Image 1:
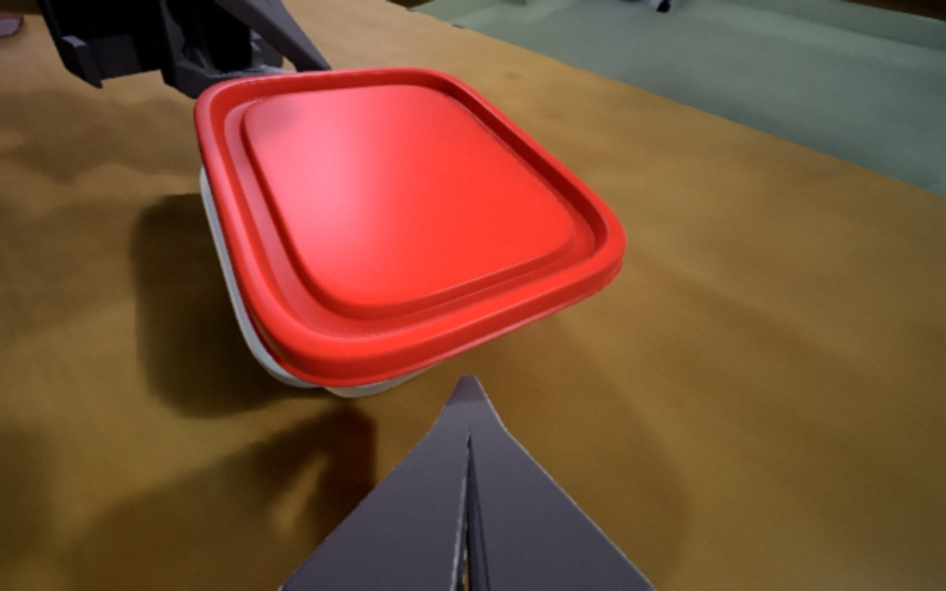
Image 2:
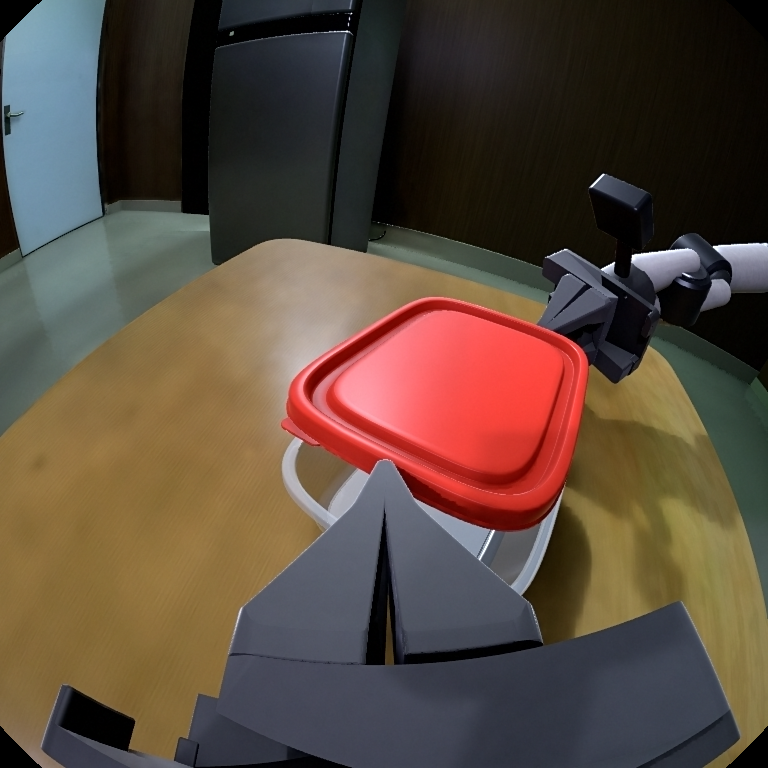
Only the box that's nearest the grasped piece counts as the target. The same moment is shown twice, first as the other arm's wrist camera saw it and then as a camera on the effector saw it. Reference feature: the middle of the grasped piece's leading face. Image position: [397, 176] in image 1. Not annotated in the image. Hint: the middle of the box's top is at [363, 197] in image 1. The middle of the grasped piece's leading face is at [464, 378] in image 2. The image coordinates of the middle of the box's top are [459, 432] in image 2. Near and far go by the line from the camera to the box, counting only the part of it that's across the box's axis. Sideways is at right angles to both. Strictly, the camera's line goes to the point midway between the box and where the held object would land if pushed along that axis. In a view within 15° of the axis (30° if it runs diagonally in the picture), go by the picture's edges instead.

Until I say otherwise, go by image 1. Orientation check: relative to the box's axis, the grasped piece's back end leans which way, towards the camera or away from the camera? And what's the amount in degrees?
0°
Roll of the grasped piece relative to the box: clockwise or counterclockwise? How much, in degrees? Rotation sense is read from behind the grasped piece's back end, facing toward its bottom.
clockwise, 1°
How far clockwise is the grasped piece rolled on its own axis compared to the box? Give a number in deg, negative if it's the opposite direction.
+1
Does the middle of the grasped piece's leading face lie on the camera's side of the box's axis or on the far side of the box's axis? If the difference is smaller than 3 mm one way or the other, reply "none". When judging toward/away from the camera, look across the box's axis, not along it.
camera's side
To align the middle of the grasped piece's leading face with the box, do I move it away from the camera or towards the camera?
away
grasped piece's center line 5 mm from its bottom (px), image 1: [397, 164]
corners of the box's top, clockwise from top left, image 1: [186, 151], [411, 94], [588, 256], [262, 416]
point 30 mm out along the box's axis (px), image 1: [346, 130]
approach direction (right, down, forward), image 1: [-0.02, 0.62, 0.79]
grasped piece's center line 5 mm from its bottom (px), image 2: [466, 370]
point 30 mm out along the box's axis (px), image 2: [480, 386]
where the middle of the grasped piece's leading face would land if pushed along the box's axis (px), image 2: [454, 403]
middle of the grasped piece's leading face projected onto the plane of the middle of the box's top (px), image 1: [403, 212]
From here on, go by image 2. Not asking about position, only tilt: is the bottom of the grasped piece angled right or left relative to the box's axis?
right
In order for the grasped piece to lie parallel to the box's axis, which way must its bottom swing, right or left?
left
